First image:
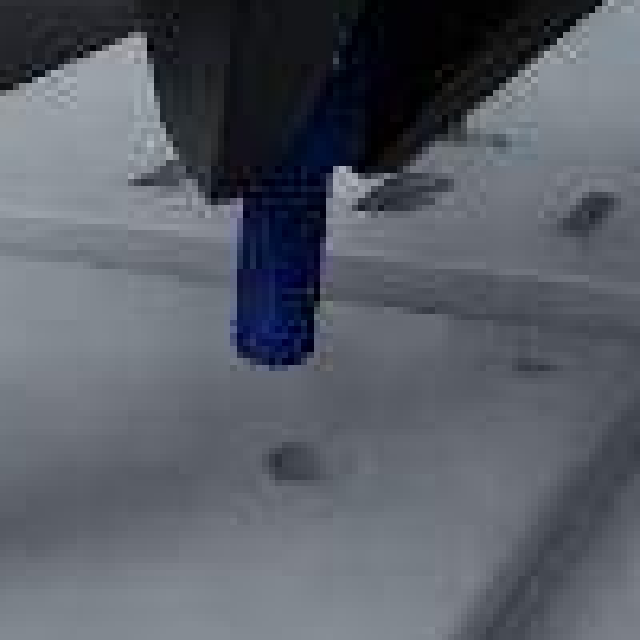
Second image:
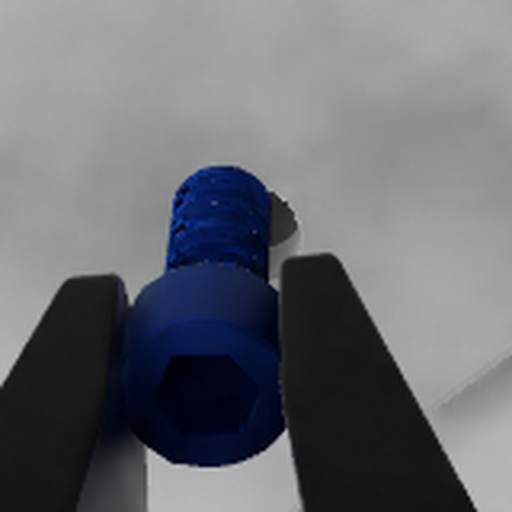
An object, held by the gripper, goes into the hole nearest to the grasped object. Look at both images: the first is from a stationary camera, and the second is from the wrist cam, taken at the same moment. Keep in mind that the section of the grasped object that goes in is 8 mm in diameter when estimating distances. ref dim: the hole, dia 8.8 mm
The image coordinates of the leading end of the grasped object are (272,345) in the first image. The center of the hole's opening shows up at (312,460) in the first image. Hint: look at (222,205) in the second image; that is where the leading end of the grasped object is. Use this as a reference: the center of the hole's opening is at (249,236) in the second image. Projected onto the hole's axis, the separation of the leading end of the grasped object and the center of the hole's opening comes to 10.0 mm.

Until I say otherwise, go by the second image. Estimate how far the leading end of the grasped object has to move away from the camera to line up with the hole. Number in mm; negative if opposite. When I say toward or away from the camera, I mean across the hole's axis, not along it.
5.6
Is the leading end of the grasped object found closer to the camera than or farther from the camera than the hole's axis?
closer
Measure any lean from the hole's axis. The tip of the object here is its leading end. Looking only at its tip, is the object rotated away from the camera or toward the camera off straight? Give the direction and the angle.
Toward the camera, 7.9°
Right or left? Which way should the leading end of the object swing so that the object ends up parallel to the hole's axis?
right
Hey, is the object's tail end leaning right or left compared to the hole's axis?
right
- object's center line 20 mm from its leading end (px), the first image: (289,146)
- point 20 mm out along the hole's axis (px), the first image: (307,263)
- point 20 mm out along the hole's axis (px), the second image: (226,322)
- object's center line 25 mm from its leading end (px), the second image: (208,370)
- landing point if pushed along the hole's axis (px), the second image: (234,168)
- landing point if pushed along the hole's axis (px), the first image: (276,438)
